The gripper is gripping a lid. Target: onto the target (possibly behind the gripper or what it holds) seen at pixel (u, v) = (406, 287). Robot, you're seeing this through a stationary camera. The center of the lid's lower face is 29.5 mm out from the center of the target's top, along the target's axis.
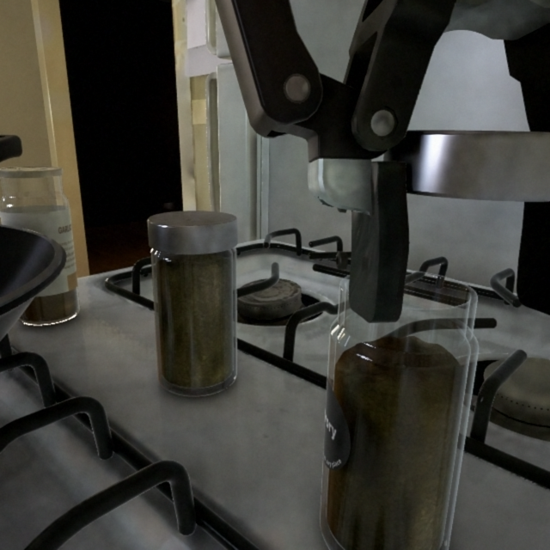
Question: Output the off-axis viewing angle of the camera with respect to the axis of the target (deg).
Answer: 72.8°
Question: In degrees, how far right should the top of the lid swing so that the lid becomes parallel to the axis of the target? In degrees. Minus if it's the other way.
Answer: -0.1
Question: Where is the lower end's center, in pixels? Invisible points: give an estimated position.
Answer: (472, 191)
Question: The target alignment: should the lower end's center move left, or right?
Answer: left
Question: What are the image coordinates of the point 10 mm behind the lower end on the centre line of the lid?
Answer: (477, 149)
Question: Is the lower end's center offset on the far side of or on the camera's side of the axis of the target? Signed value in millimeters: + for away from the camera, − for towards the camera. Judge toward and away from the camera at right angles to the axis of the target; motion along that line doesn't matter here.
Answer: -8
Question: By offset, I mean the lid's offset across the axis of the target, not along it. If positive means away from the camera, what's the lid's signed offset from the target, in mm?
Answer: -8 mm
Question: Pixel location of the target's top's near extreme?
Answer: (400, 309)
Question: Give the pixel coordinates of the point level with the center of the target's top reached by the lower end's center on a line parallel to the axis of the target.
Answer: (457, 302)
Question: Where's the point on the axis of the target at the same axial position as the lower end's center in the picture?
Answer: (416, 185)
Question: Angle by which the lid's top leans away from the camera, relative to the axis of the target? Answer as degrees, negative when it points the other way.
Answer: 1.2
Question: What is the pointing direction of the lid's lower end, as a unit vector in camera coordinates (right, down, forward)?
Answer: [-0.02, 0.96, 0.27]
